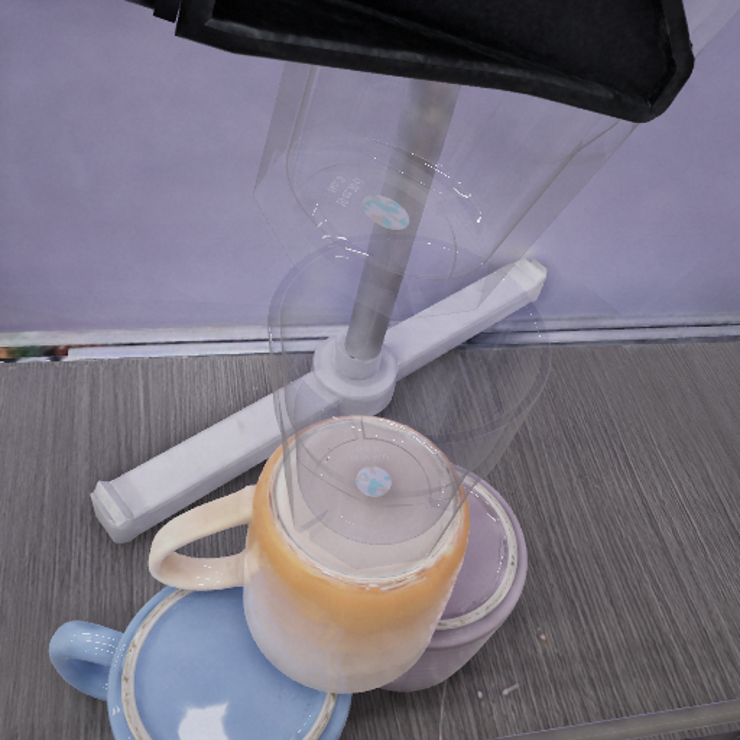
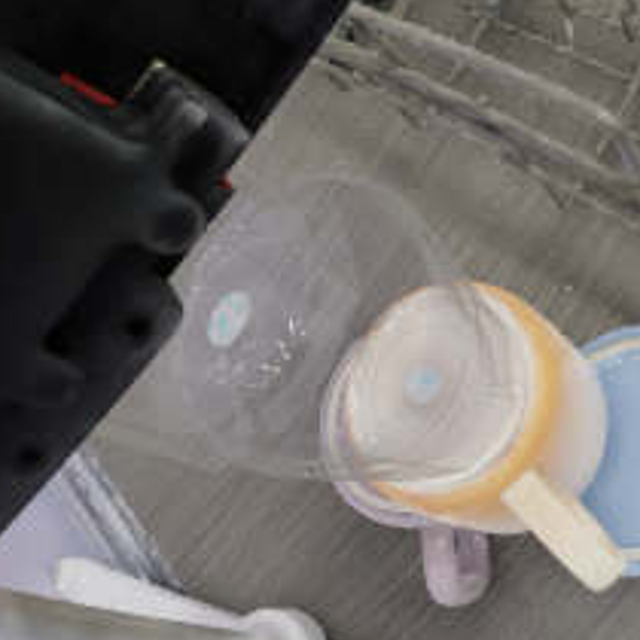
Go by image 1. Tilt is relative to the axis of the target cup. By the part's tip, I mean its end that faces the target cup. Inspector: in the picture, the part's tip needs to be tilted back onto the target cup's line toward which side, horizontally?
Right
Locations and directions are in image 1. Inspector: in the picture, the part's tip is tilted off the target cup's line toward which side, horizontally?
Left
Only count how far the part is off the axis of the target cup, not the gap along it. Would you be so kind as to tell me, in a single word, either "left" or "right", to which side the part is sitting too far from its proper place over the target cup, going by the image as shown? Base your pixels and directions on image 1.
left
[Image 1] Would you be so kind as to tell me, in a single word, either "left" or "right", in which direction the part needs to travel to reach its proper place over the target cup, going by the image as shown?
right
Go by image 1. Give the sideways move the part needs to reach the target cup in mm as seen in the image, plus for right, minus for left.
+14.9 mm
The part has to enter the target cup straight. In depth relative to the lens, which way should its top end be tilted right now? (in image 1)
Toward the lens
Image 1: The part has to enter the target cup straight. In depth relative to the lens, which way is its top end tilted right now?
Away from the lens
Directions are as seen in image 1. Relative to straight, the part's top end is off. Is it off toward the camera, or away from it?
away
